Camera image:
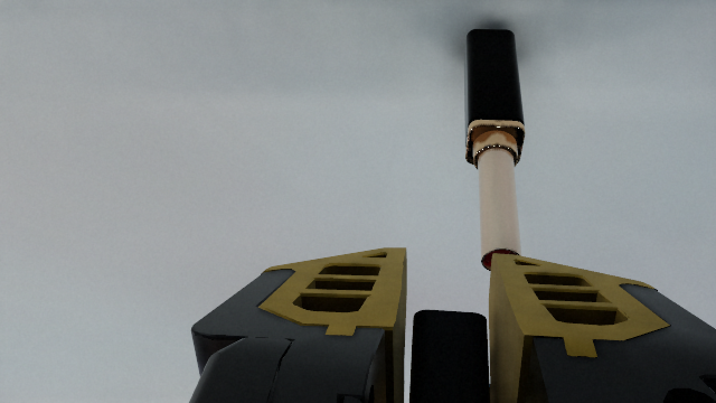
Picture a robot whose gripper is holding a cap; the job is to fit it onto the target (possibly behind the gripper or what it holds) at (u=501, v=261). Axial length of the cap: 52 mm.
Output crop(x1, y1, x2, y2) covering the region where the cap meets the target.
crop(310, 113, 600, 403)
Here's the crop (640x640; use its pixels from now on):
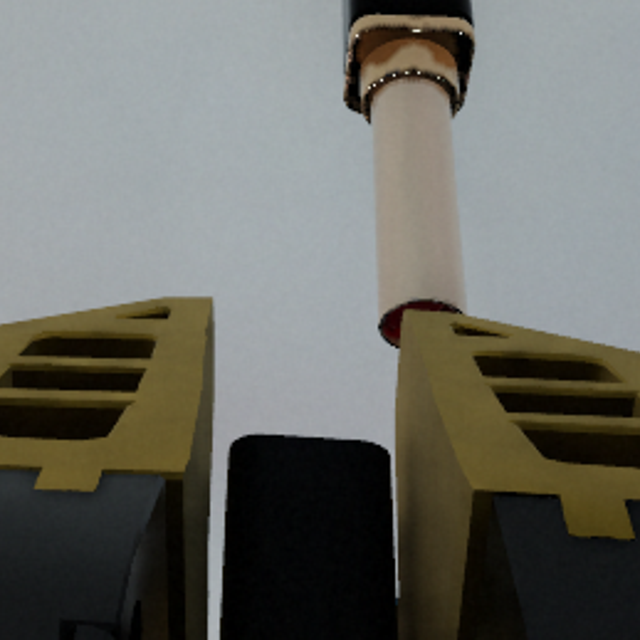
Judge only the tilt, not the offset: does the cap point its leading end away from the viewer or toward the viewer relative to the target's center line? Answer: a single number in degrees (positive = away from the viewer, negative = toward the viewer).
0
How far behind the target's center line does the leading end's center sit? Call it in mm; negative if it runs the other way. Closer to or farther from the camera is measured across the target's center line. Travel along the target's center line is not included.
-2.6
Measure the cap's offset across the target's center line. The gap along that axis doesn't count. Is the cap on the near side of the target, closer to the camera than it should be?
Yes
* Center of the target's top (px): (423, 327)
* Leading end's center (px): (306, 480)
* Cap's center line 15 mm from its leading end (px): (305, 629)
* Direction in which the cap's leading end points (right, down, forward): [0.10, -0.73, 0.67]
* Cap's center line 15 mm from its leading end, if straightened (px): (304, 629)
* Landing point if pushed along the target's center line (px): (307, 313)
